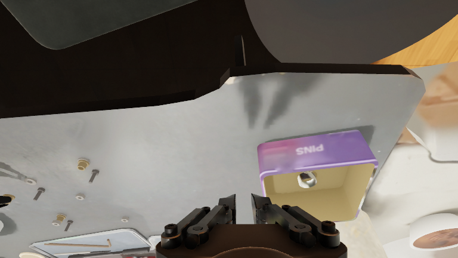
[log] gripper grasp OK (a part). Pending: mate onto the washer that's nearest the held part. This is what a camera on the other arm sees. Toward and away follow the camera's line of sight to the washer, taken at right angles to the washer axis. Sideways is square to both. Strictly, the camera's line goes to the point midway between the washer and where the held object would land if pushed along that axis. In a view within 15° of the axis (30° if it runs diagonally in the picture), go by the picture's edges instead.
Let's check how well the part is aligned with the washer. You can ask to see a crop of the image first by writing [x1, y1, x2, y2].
[0, 120, 100, 220]
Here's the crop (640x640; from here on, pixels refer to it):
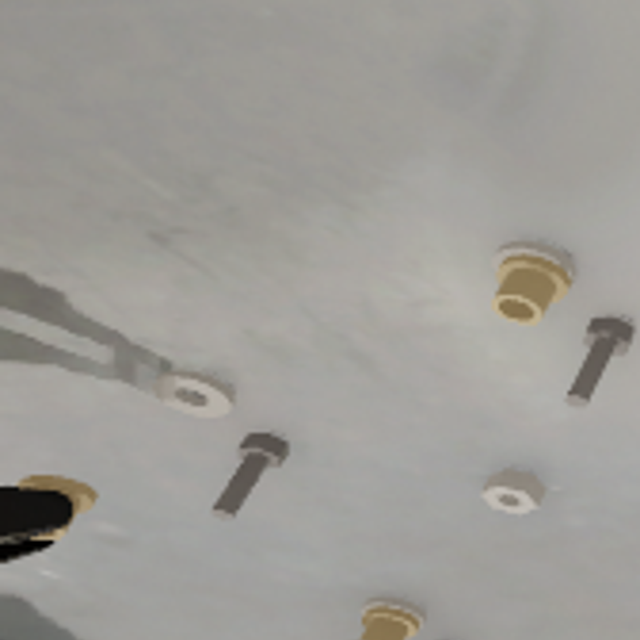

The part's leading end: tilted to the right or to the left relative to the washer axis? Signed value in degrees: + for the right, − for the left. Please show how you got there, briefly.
Leading end at (58, 490)
10 mm back along its center line: (33, 534)
If it were straight, that would be at (26, 532)
The difference has a component of 7.0 px to the right
At about 5.75 px/mm, that's 7.0 / 5.75 = 1.2 mm
Its tail end leans asin(1.2 / 10) = 7° that way, so its leading end points to the left
=> -7

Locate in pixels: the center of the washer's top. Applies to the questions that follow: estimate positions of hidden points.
(191, 397)

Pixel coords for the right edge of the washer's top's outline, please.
(229, 411)

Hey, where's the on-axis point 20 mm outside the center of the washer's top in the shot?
(136, 474)

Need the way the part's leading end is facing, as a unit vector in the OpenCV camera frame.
[-0.09, -0.73, 0.67]

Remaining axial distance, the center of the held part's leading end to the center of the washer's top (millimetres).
26.5 mm

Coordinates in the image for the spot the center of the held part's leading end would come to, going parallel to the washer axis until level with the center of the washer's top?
(136, 387)

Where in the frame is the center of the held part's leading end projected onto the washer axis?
(117, 500)

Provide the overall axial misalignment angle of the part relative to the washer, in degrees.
7°
